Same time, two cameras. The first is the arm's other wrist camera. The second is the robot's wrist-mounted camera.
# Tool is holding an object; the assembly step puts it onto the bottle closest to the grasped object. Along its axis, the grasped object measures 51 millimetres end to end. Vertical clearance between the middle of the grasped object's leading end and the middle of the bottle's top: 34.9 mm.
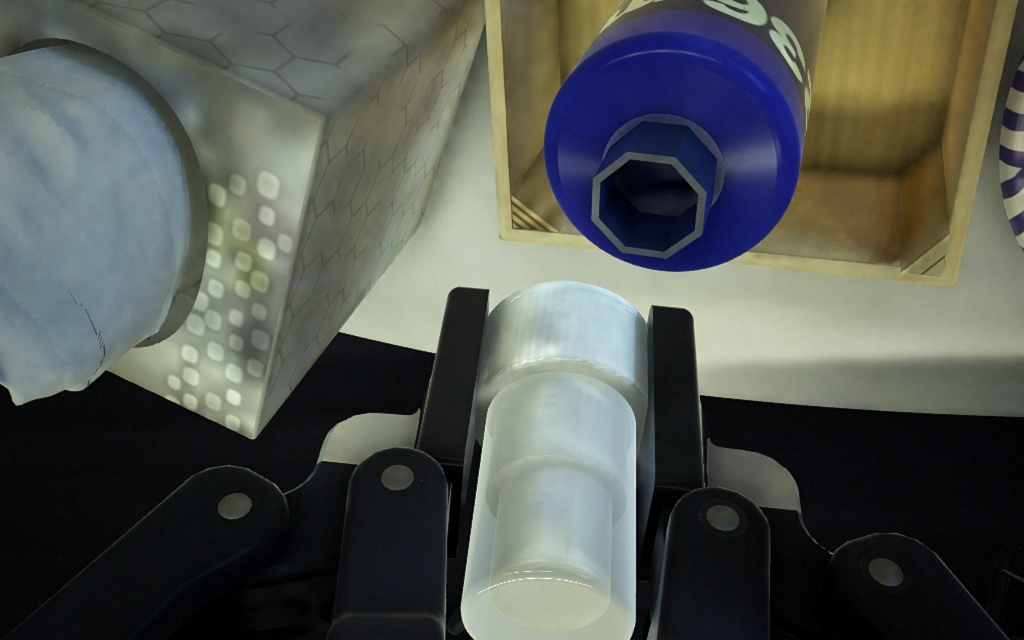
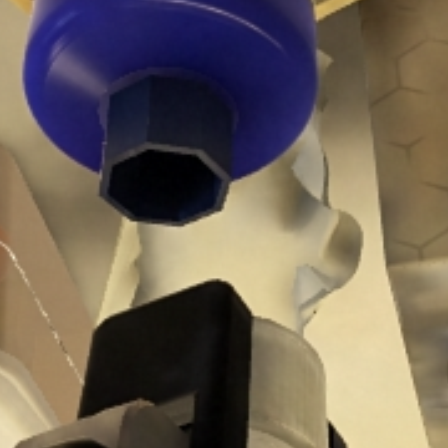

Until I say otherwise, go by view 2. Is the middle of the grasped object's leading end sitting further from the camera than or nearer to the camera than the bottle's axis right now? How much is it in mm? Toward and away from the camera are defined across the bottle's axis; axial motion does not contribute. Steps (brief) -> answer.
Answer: View 2: leading end at (227, 380), bottle at (164, 187)
View 1: leading end at (566, 347), bottle at (647, 206)
Let g be the gap along the axis, d the offset away from view 2's camera, and s the offset to the right in view 2
s ≈ 10.5 mm
In view 2 it looks 27.0 mm out along the axis: 0.79 g + 0.62 d - 0.02 s = 27.0
In view 1 it looks -3.2 mm across the axis (right is positive): -0.94 d - 0.34 s = -3.2
Solving: g = 34.8 mm, d = -0.4 mm
Answer: Nearer, 0.4 mm
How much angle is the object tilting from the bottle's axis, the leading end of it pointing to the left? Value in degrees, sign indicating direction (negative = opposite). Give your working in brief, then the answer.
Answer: Leading end at (227, 380)
10 mm back along its center line: (226, 436)
If it were straight, that would be at (227, 445)
The difference has a component of 1.8 px to the left
At about 7.33 px/mm, that's 1.8 / 7.33 = 0.2 mm
Its tail end leans asin(0.2 / 10) = 1° that way, so its leading end points to the right
Answer: -1
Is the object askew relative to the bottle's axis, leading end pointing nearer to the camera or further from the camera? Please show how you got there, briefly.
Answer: Leading end at (227, 380)
10 mm back along its center line: (226, 436)
If it were straight, that would be at (227, 445)
The difference has a component of 7.3 px nearer to the camera
At about 3.08 px/mm, that's 7.3 / 3.08 = 2.4 mm
Its tail end leans asin(2.4 / 10) = 14° that way, so its leading end points further from the camera
Answer: Further
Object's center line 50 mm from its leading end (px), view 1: (547, 618)
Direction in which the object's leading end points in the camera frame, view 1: [0.09, -0.65, 0.75]
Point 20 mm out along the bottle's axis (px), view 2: (159, 291)
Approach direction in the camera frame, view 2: [0.03, -0.83, 0.56]
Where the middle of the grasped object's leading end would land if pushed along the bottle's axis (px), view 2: (229, 188)
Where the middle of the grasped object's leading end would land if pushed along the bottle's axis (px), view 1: (612, 243)
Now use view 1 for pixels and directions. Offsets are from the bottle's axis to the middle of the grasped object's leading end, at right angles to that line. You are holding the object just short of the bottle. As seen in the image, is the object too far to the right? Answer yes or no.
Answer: No
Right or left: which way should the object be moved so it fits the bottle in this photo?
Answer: right
